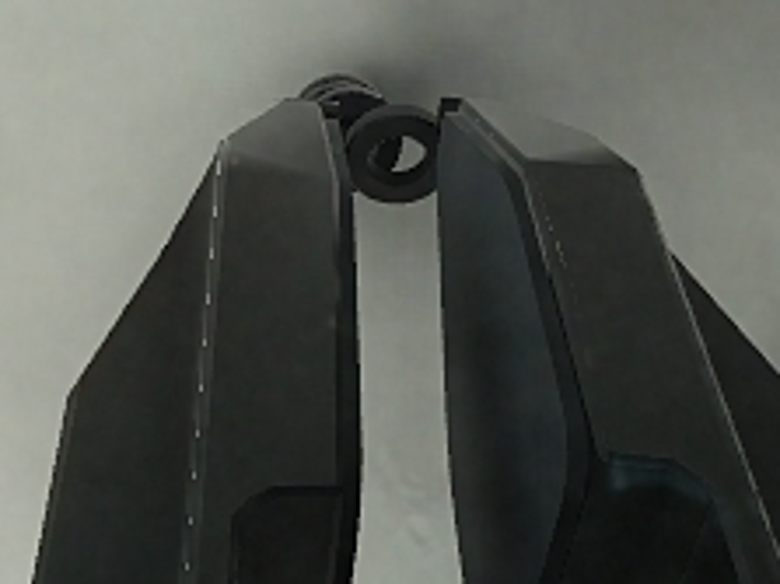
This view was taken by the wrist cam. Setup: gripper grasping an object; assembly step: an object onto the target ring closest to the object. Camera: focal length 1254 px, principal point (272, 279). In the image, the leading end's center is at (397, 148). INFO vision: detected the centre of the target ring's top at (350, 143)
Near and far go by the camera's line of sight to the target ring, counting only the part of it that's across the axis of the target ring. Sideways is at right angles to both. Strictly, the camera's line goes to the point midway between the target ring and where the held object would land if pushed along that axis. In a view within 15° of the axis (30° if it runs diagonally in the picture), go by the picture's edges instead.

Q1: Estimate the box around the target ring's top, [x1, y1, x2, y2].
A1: [298, 92, 403, 193]
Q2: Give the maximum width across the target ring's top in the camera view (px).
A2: 107 px
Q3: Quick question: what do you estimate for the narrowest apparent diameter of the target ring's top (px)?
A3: 100 px
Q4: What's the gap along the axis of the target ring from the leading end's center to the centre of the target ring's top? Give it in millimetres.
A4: 3.0 mm
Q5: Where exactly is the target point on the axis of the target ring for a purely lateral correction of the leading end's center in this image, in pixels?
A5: (354, 154)
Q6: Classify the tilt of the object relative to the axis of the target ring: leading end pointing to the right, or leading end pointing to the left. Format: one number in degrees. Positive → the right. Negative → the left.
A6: 10.9
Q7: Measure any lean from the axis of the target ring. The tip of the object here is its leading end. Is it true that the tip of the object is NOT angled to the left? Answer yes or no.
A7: yes
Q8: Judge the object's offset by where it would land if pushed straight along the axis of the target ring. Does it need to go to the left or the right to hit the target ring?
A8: left
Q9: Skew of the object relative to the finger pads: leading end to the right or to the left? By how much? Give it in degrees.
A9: Unclear from this view: probably between 13.0 degrees left and 20.0 degrees right. A closer look or another angle would help.
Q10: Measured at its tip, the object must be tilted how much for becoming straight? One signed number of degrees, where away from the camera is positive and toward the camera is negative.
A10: +14.1°
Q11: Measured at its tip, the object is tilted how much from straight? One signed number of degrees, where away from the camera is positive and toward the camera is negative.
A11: -14.1°
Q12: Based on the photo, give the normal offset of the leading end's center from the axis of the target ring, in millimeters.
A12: 3.8 mm
